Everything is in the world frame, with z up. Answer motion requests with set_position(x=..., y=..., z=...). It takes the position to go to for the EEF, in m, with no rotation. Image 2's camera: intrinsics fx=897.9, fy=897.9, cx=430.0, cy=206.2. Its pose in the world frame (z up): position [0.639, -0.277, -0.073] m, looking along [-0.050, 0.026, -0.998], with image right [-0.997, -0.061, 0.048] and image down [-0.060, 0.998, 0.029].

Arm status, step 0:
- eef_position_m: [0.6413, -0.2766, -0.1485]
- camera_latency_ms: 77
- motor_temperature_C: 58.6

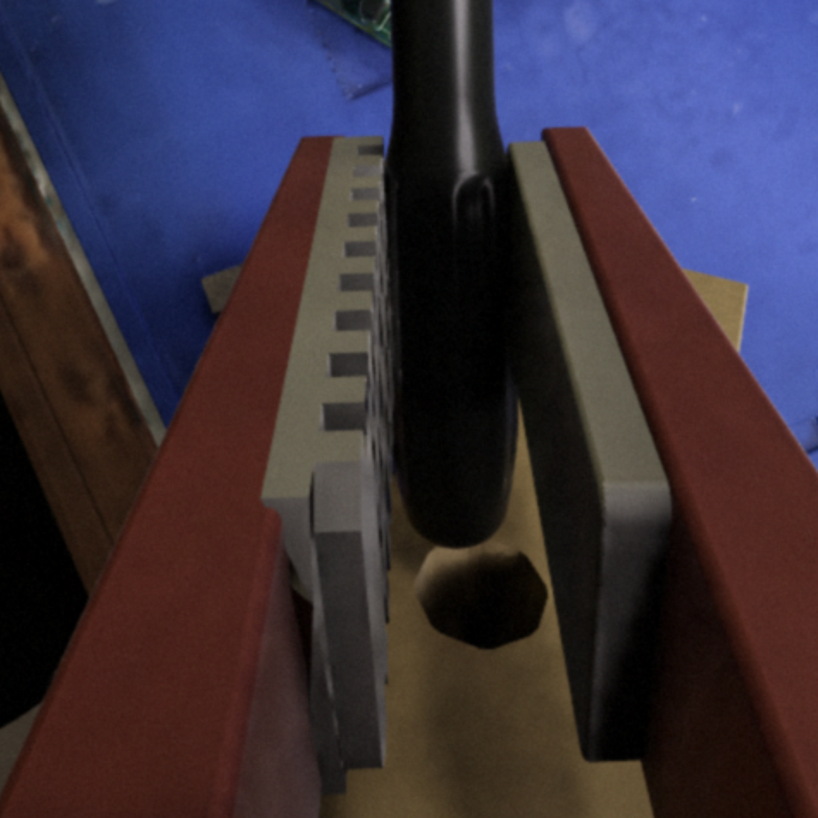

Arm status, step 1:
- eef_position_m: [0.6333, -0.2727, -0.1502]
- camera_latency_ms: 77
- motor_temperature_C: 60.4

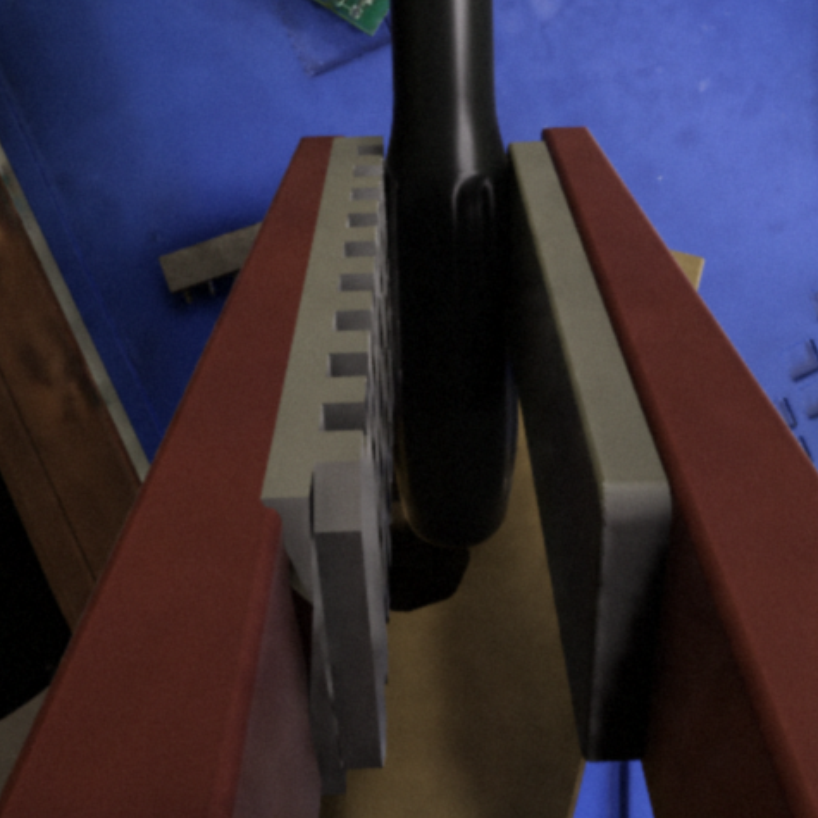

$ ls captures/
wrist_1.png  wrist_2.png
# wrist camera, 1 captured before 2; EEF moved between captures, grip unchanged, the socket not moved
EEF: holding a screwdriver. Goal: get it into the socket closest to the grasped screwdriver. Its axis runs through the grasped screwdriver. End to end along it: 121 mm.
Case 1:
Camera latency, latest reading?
77 ms

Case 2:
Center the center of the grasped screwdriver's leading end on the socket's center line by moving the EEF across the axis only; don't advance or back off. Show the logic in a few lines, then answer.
Now at [0.6333, -0.2727, -0.1502]
Move by [0.0051, 0.0010, 0.0022]
x: 0.6333 + 0.0051 = 0.6384
y: -0.2727 + 0.0010 = -0.2717
z: -0.1502 + 0.0022 = -0.1480
Answer: set_position(x=0.6384, y=-0.2717, z=-0.1480)
